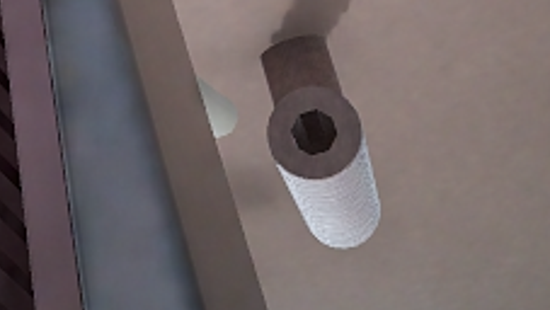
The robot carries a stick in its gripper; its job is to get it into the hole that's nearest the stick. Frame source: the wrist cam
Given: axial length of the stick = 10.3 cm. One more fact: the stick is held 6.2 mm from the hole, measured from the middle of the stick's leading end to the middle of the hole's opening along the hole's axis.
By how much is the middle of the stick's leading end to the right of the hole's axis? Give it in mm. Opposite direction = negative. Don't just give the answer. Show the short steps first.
Leading end at [219, 117], hole at [314, 132]
Gap along the axis ≈ 6.2 mm
Pushed straight in, it lands at [226, 128]
Its miss has a component of 87.9 px left
Scale that way ≈ 8.6 px/mm
Offset = 87.9 / 8.6 = 10.2 mm
Final answer: -10.2

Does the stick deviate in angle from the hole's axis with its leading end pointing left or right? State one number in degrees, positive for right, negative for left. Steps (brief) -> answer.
Leading end at [219, 117]
10 mm back along its center line: [195, 101]
If it were straight, that would be at [206, 96]
The difference has a component of 11.2 px left
At about 9.25 px/mm, that's 11.2 / 9.25 = 1.2 mm
Its tail end leans asin(1.2 / 10) = 7° that way, so its leading end points right
Final answer: 7

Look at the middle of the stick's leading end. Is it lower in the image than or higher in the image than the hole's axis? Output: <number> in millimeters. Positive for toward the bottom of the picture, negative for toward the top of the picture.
-0.7

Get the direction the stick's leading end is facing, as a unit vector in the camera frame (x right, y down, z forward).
[0.28, 0.33, 0.90]

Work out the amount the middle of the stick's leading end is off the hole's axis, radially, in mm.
10.3 mm
